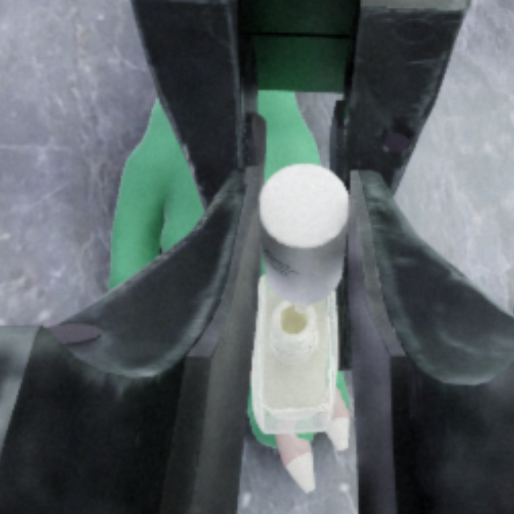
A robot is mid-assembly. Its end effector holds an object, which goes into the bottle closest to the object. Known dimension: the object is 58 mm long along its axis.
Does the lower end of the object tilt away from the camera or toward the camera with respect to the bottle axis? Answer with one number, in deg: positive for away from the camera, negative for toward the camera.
4
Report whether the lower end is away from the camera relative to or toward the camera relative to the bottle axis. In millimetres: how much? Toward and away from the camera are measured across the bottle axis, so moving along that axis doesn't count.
0 mm
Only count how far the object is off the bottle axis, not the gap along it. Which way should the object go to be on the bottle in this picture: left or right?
left
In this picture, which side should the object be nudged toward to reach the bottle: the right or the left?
It should be nudged toward the left.
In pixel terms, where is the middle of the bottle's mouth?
[293, 319]
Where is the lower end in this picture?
[303, 306]
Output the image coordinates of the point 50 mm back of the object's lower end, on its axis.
[303, 222]
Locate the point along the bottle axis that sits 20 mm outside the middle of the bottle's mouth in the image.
[293, 286]
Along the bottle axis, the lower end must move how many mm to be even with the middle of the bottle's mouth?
8 mm
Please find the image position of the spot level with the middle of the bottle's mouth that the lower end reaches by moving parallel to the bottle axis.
[303, 319]
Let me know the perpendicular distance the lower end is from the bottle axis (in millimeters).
2 mm
